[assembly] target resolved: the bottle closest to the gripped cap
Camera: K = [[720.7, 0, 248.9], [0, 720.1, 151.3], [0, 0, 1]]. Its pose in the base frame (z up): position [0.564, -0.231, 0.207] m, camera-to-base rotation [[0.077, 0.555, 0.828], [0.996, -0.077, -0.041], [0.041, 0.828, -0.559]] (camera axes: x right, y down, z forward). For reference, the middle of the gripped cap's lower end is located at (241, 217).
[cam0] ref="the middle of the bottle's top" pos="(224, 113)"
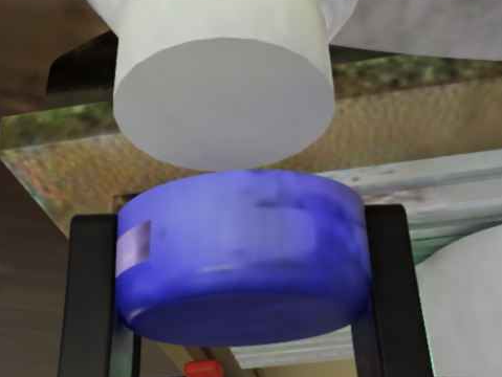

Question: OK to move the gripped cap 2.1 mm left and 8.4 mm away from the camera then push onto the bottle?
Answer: No. That move goes the wrong way. Swing the gripped cap's back end 8° towards the camera, pivoting on its leading end. Move the gripped cap 2.1 mm left and 8.4 mm towards the camera. Then push it straight on.
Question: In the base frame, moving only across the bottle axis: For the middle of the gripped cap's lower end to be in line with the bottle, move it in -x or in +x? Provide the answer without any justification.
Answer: -x
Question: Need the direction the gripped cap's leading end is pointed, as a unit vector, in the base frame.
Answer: [-0.13, 0.00, -0.99]
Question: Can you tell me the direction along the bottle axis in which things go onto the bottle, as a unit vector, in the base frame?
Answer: [0.00, 0.00, -1.00]
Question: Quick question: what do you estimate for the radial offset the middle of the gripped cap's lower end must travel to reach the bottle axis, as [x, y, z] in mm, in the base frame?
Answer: [-8.5, -1.4, 0.0]
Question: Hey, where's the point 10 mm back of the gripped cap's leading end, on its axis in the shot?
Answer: (243, 276)
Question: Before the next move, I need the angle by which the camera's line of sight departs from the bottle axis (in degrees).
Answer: 53
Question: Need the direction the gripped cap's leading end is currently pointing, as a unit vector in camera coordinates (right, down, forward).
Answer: [-0.05, -0.89, 0.45]
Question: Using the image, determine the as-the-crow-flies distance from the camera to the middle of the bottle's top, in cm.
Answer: 11.9 cm
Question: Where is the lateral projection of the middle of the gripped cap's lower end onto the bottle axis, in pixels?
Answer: (227, 191)
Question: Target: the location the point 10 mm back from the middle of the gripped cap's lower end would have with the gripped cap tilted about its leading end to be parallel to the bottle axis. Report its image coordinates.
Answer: (243, 273)
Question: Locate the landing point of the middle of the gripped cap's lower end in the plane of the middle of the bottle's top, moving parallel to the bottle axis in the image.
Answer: (238, 141)
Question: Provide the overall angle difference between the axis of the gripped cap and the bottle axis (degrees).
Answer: 8
